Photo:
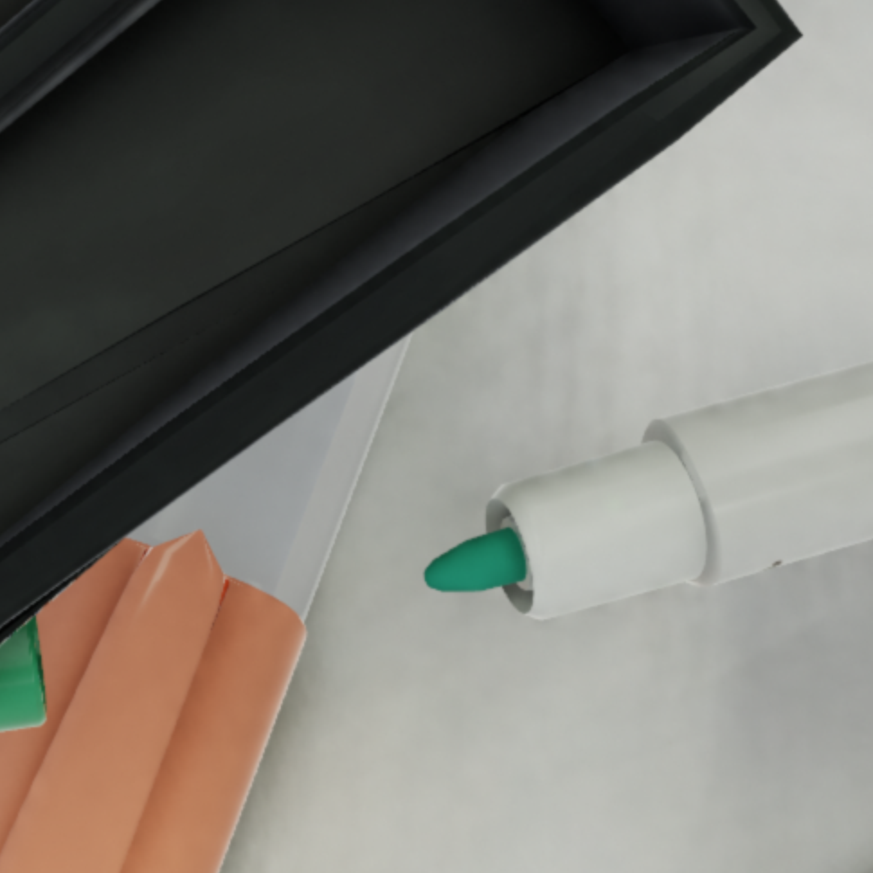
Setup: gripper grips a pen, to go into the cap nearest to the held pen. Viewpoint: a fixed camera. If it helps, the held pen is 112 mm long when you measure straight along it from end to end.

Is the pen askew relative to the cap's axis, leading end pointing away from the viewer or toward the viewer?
Toward
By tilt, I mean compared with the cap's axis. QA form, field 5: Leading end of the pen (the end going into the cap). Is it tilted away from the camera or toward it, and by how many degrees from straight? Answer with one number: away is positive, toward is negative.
-6.6°
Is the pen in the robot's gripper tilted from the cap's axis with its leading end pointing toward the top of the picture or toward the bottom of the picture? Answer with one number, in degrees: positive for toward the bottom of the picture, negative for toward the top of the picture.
7.3
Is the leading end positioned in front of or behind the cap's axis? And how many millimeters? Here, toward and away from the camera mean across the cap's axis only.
Unclear from this view: probably between 13.0 mm in front and 5.0 mm behind. A closer look or another angle would help.
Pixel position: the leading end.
[424, 579]
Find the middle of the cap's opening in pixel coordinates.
[36, 636]
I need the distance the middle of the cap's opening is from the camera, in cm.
14.2 cm
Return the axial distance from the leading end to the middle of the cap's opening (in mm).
25.7
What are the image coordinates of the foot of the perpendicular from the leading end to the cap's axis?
[424, 581]
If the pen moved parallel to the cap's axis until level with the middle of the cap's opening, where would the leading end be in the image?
[36, 634]
